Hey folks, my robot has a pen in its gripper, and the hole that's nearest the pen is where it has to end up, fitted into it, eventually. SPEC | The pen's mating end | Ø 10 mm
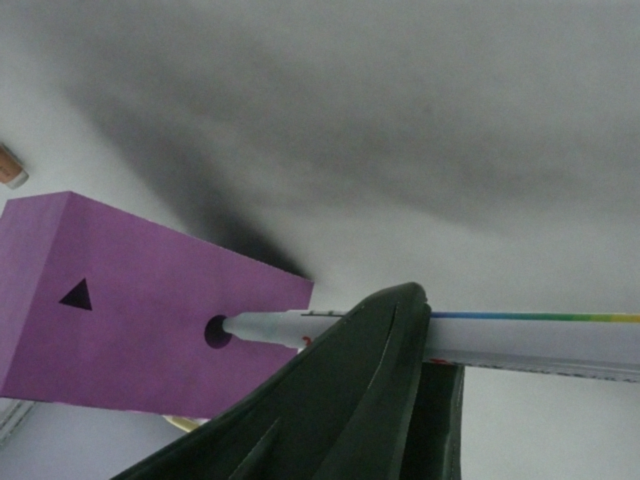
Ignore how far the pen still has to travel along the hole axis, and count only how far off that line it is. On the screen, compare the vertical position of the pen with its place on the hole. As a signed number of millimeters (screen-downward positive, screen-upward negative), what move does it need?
+2.3 mm
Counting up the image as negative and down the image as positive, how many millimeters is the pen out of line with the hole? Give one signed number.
-2.3 mm
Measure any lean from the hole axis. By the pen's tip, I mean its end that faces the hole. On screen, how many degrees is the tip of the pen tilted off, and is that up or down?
5°, down
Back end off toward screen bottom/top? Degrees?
Toward screen top, 5°
